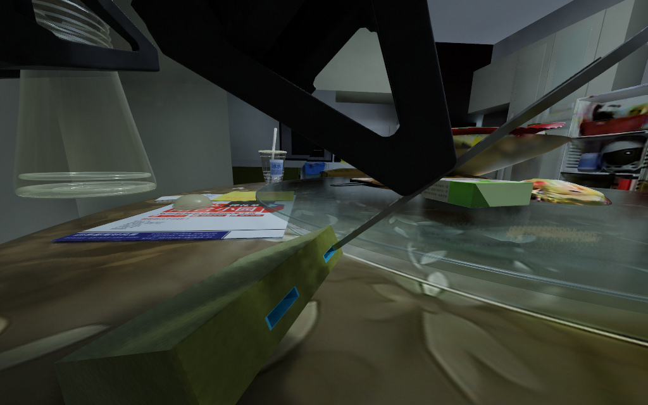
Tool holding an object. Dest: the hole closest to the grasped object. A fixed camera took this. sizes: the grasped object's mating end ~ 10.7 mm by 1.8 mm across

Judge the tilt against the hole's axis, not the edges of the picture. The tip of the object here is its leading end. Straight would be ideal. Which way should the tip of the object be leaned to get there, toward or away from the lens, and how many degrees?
Toward the lens, 5°

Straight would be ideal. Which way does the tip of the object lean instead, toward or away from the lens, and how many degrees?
Away from the lens, 5°

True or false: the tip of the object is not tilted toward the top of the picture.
True

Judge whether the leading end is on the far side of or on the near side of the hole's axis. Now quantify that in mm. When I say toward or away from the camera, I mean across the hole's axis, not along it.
Near side, 6.8 mm

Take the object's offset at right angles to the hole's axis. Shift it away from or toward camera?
Away
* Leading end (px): (334, 247)
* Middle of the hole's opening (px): (330, 252)
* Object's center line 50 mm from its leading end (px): (477, 148)
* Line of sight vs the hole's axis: 63°
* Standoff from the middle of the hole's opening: 5.6 mm
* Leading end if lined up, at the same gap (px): (342, 248)
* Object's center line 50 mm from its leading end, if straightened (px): (505, 194)
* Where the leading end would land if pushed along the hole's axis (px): (321, 251)
